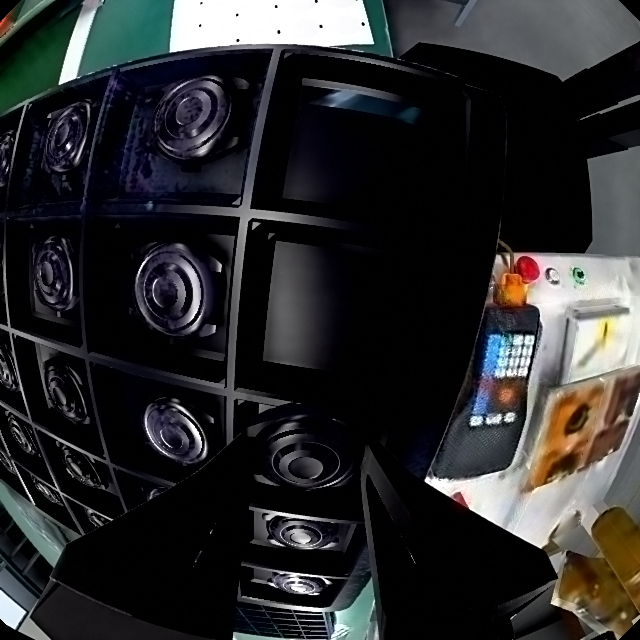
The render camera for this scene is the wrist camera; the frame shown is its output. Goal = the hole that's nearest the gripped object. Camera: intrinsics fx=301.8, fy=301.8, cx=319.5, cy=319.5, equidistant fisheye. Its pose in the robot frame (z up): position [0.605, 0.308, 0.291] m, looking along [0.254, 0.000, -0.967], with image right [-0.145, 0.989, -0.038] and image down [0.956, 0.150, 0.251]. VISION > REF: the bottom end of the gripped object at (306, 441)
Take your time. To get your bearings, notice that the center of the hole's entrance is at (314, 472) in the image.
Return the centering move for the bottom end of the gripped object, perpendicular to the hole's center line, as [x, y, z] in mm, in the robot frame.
[21.0, 5.4, 0.0]
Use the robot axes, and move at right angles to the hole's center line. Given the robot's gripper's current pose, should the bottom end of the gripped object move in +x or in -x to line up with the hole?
+x
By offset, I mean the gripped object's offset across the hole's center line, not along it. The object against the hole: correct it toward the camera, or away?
away
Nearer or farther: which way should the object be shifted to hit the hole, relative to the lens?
Farther
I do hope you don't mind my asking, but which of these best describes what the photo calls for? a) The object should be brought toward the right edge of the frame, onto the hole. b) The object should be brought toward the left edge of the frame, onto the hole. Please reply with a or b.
a
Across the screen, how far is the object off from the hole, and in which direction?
4 mm to the left
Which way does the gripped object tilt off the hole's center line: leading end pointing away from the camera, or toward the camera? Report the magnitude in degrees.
Toward, 8°
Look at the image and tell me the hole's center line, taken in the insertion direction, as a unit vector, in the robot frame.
[0.00, 0.00, -1.00]
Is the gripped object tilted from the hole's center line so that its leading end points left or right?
Left
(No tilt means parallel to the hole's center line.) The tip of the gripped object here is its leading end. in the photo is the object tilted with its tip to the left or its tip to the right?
left
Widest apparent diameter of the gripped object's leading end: 110 px
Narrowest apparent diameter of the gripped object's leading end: 76 px
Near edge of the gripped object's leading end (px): (310, 398)
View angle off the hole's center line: 44°
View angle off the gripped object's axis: 46°
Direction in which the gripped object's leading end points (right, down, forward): [-0.02, -0.39, 0.92]
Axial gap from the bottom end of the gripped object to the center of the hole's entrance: 6 mm
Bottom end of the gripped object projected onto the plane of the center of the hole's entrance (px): (307, 431)
